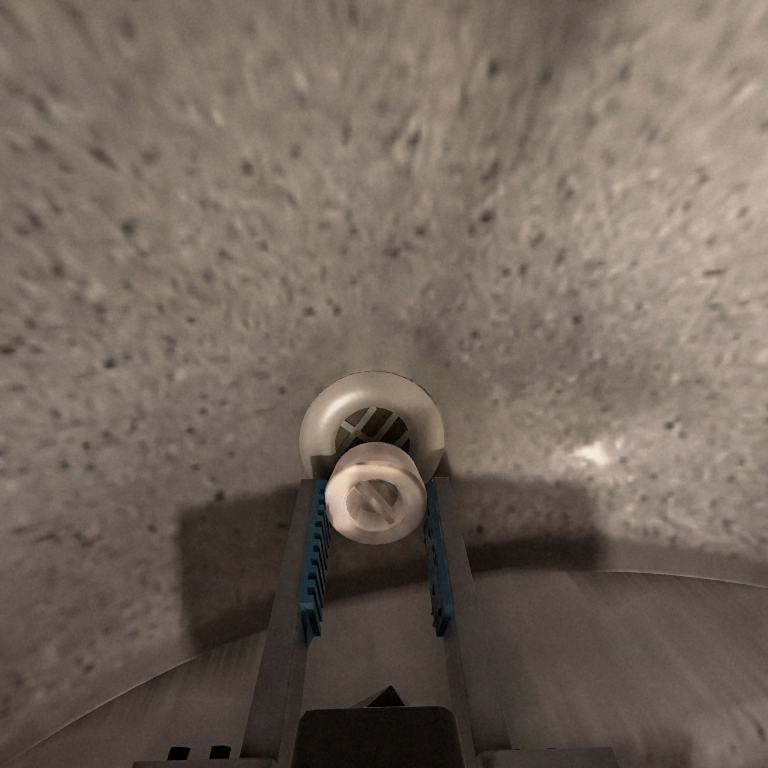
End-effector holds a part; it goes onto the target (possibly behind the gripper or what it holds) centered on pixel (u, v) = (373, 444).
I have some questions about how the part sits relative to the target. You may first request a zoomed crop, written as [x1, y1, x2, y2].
[230, 330, 550, 650]
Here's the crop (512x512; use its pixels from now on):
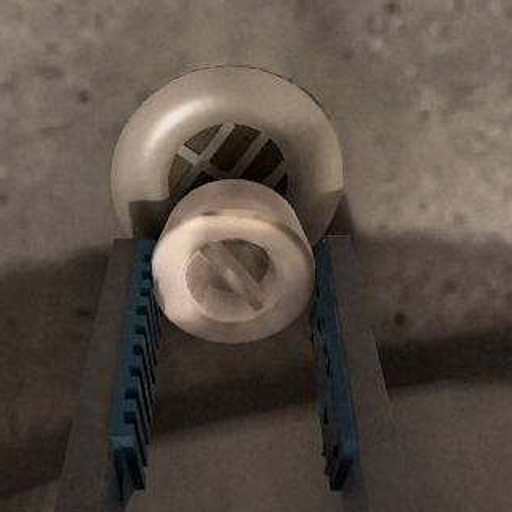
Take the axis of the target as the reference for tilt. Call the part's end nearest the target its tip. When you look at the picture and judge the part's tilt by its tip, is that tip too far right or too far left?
The tip is too far right.
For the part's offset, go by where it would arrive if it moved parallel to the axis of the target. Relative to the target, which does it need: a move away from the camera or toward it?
toward
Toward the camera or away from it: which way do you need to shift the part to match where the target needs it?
Toward
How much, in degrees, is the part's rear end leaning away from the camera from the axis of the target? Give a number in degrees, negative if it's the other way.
+9
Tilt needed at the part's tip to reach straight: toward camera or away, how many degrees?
Away, 9°
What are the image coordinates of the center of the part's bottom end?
(233, 235)
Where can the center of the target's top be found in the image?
(229, 183)
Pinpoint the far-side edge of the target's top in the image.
(246, 281)
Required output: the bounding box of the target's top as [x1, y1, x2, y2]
[117, 77, 336, 282]
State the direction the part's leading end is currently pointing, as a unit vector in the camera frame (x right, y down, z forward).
[-0.02, -0.36, 0.93]
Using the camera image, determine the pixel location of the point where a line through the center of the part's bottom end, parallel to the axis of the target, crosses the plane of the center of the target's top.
(230, 223)
